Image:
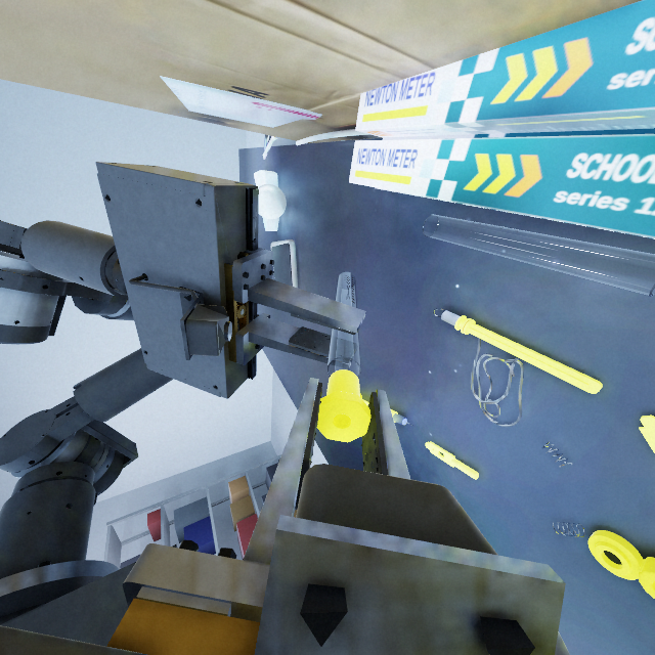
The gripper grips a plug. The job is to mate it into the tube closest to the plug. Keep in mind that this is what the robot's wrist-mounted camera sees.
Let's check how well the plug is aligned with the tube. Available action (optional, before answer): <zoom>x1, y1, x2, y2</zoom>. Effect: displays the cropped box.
<zoom>260, 320, 400, 460</zoom>
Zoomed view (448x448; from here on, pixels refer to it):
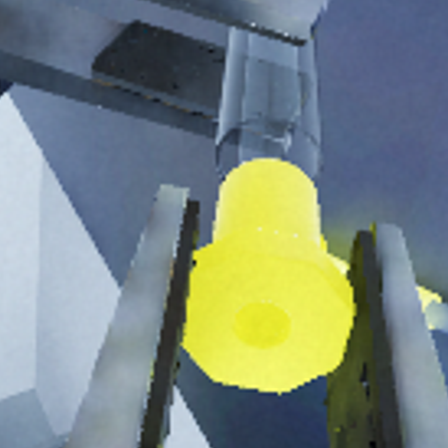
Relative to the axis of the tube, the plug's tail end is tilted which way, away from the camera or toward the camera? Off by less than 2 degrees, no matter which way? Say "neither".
Toward
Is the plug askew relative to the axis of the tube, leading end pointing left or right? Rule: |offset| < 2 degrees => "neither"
neither
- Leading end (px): (268, 199)
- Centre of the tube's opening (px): (268, 162)
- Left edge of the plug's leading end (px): (219, 197)
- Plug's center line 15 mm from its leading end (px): (265, 259)
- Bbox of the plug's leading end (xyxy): [219, 157, 317, 239]
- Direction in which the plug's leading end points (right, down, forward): [0.08, -0.40, 0.91]
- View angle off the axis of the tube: 39 degrees
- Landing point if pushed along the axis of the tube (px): (269, 162)
